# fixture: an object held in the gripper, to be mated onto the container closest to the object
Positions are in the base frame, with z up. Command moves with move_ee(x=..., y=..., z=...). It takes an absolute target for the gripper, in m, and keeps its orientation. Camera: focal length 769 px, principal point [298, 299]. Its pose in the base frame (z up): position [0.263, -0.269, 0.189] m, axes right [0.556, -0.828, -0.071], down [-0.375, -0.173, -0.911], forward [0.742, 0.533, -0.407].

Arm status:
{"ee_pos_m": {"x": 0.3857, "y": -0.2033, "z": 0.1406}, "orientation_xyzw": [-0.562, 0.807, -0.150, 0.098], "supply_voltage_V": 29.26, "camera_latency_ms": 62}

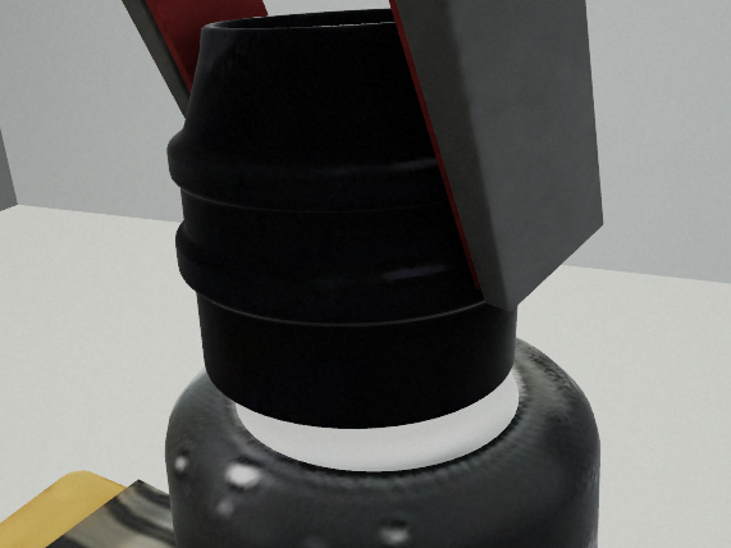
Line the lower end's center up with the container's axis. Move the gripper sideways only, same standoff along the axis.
move_ee(x=0.3767, y=-0.2116, z=0.1406)
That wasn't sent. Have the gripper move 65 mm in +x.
move_ee(x=0.4507, y=-0.2033, z=0.1406)
